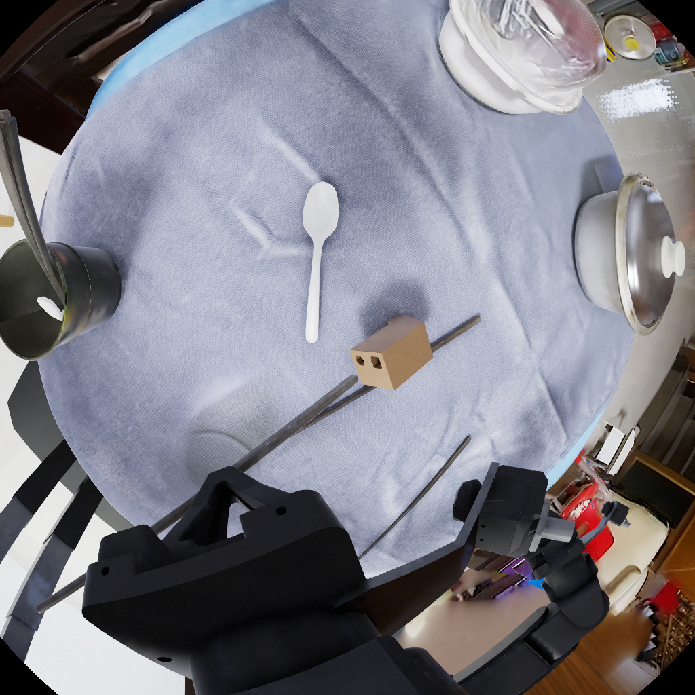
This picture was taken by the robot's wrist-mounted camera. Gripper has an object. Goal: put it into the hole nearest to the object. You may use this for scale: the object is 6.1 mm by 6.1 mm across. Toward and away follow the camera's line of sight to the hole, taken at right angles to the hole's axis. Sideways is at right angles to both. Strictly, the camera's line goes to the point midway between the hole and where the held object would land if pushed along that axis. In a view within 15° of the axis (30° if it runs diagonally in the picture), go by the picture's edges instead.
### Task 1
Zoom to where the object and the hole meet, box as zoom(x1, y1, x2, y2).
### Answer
zoom(310, 320, 420, 430)
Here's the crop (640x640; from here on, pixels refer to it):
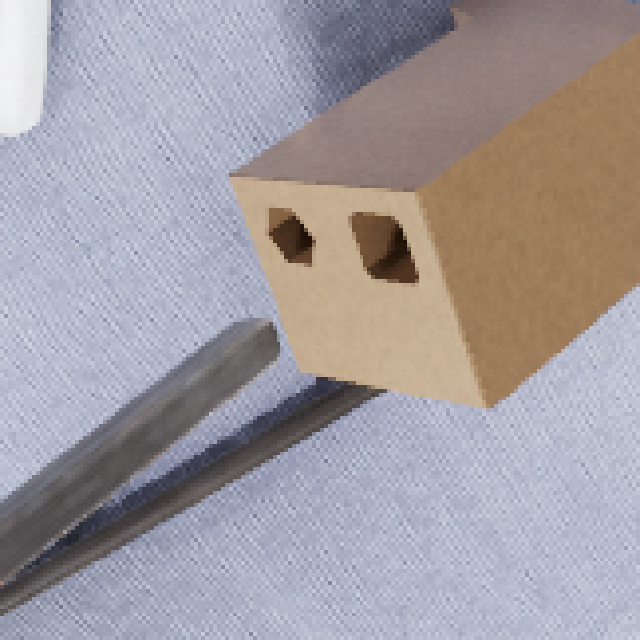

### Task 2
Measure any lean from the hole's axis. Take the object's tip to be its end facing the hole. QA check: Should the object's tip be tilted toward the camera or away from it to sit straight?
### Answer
The tip should be tilted 12° toward the camera.

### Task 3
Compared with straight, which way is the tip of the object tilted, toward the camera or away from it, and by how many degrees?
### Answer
Away from the camera, 12°

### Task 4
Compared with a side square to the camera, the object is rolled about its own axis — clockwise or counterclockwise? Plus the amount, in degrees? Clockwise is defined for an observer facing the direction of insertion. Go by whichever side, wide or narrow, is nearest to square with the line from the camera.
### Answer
Unclear from this view: somewhere between 52° clockwise and 16° clockwise. A closer look or another angle would help.

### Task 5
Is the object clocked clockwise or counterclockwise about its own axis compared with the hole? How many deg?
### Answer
Hard to tell from this view: probably between 18° clockwise and 19° counterclockwise. A closer look or another angle would help.

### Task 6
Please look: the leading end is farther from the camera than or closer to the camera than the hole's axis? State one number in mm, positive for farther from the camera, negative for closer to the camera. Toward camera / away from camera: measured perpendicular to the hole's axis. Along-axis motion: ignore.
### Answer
-6.6

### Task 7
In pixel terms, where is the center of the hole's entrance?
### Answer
(383, 248)

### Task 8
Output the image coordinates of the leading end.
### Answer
(265, 333)

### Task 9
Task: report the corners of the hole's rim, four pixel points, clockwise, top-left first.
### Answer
(344, 210), (398, 216), (422, 285), (368, 278)

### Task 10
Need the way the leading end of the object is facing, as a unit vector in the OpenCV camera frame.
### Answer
[0.59, -0.40, 0.70]

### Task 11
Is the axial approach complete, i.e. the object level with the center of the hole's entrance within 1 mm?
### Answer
no

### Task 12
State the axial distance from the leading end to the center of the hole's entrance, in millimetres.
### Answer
26.9 mm

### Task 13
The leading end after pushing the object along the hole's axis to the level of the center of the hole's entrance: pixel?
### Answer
(407, 232)
